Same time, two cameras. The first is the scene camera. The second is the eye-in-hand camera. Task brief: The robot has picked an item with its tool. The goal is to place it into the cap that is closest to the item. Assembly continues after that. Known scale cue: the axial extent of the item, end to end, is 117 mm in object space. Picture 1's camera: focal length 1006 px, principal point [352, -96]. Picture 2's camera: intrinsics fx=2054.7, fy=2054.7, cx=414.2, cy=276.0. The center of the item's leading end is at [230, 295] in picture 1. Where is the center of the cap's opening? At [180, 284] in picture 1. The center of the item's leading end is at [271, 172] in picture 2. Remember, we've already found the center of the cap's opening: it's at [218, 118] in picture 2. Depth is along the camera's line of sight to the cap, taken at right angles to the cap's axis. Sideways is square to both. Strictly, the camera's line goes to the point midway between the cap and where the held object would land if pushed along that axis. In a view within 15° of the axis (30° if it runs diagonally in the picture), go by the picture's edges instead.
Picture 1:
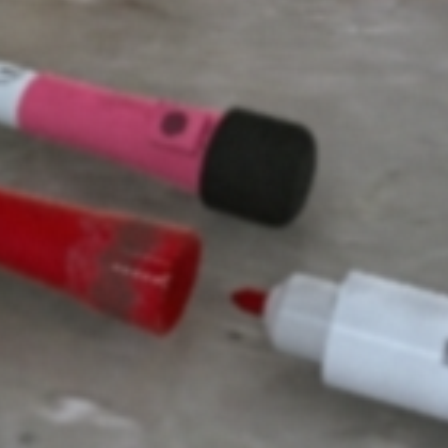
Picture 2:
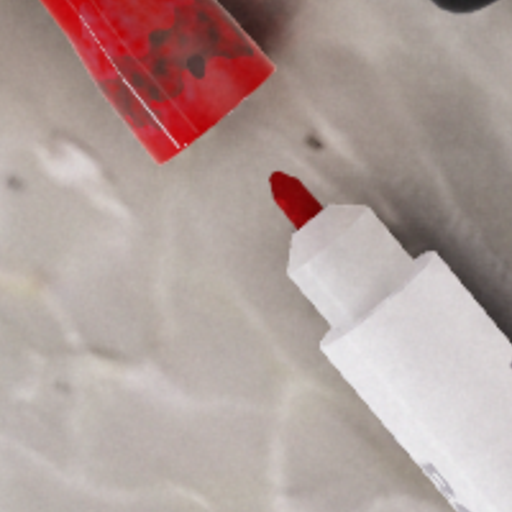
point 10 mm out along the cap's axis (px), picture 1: [250, 306]
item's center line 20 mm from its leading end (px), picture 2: [410, 339]
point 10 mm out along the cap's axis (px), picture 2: [289, 202]
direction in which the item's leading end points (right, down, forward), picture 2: [-0.63, -0.76, -0.13]
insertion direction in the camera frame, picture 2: [-0.63, -0.76, -0.16]
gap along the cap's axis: 7 mm
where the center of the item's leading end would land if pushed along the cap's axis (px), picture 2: [223, 114]
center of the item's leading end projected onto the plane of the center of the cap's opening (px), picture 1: [183, 280]
